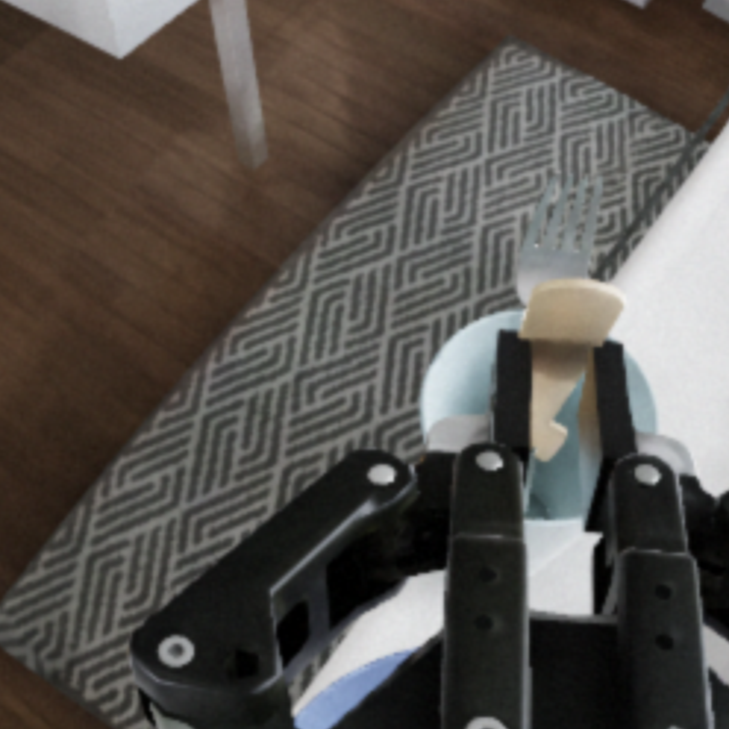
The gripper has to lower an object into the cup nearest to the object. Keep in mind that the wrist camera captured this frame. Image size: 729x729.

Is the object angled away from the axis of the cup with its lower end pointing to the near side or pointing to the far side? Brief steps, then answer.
If it were straight, the object would be seen about 26° from end-on
It's seen about 12° from end-on
Its back end leans 26 - 12 = 14° to the near side, so its lower end points to the far side
Answer: Far side
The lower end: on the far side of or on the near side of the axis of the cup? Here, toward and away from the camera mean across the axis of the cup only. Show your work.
Lower end at [509, 455], cup at [542, 410]
Gap along the axis ≈ 13.9 mm
Pushed straight in, it lands at [504, 471]
Its miss has a component of 70.0 px to the near side
Scale that way ≈ 2.49 px/mm
Offset = 70.0 / 2.49 = 28.1 mm
Answer: Near side
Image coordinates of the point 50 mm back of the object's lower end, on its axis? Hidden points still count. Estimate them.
[524, 422]
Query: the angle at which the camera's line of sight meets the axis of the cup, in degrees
29 degrees
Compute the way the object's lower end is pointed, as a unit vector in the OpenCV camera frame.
[-0.07, 0.17, 0.98]
